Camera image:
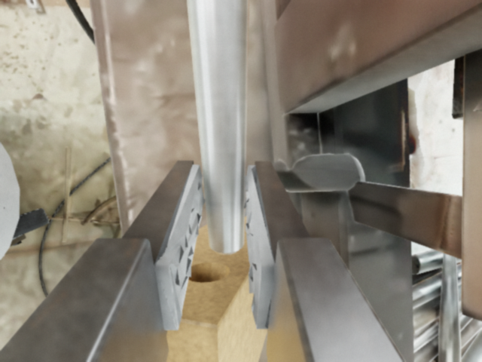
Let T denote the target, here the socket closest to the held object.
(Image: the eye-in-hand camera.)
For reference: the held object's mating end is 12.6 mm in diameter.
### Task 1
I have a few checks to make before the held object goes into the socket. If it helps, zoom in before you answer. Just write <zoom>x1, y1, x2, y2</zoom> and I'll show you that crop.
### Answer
<zoom>150, 130, 370, 350</zoom>
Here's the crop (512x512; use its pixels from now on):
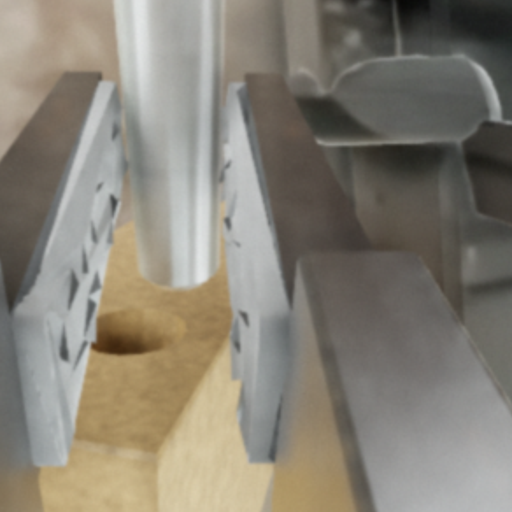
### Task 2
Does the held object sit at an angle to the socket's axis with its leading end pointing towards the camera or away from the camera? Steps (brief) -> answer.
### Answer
If it were straight, the held object would be seen about 71° from end-on
It's seen about 57° from end-on
Its rear end leans 71 - 57 = 14° towards the camera, so its leading end points away from the camera
Answer: away
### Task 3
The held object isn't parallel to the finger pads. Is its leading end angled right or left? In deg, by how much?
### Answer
2 degrees right
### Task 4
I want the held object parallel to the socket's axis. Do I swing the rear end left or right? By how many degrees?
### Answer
1 degree right
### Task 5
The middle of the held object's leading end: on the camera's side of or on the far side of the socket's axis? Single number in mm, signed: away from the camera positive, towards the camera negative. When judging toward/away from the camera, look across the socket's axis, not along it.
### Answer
-3.3
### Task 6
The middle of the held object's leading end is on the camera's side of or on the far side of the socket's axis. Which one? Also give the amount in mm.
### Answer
3.3 mm to the camera's side
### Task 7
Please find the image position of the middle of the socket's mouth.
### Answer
[133, 329]
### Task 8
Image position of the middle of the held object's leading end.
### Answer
[179, 272]
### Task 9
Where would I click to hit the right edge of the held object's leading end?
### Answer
[219, 269]
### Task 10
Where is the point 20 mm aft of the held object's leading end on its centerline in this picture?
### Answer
[174, 136]
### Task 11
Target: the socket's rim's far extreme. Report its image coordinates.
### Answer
[134, 308]
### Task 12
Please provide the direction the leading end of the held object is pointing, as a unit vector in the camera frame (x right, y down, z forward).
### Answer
[0.01, 0.95, 0.32]
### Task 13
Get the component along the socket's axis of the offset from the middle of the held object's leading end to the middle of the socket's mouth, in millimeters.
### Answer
9.1
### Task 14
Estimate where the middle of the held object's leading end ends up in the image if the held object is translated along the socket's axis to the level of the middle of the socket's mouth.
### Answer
[180, 337]
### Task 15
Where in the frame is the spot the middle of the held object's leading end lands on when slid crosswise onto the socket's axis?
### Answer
[131, 267]
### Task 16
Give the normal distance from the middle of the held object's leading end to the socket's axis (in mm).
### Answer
7.4
